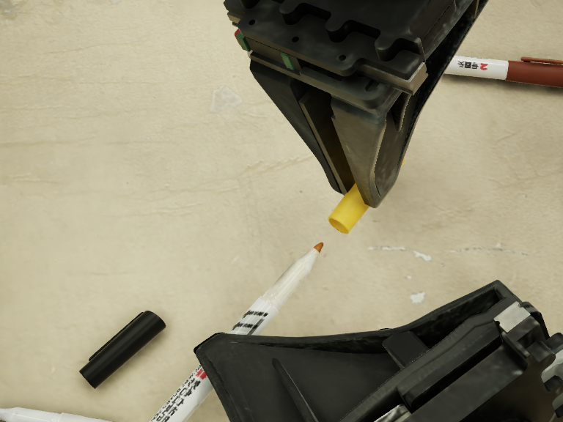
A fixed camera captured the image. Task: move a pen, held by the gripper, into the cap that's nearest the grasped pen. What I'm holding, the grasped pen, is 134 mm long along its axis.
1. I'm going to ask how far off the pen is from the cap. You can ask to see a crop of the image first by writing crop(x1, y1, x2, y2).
crop(260, 190, 390, 320)
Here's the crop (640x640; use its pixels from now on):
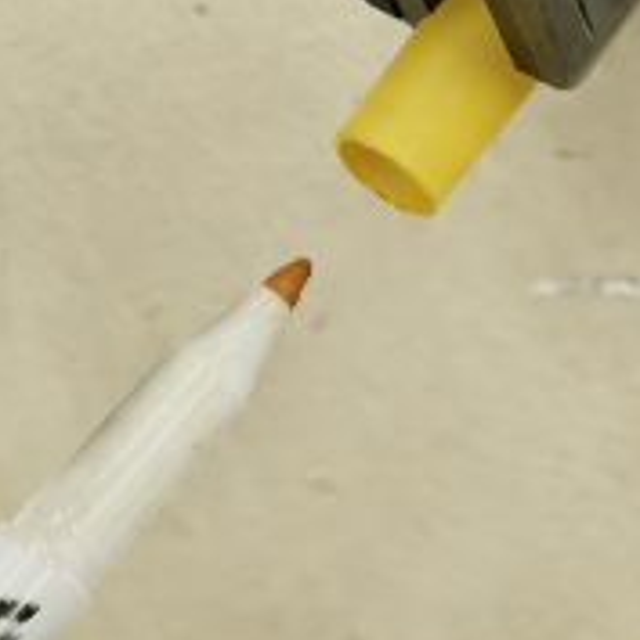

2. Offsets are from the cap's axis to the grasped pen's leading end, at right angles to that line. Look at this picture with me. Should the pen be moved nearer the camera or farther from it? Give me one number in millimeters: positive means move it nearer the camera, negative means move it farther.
-2 mm

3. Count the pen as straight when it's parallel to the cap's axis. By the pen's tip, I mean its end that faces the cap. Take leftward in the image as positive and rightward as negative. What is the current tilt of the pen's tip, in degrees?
-3°
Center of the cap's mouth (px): [383, 176]
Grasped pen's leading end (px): [308, 260]
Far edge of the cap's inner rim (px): [373, 190]
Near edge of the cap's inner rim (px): [394, 163]
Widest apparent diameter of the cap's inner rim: 111 px
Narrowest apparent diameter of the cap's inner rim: 34 px
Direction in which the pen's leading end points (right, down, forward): [0.65, -0.72, 0.25]
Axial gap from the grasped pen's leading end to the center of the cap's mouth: 10 mm
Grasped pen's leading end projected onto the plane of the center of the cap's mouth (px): [380, 167]
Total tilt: 4°
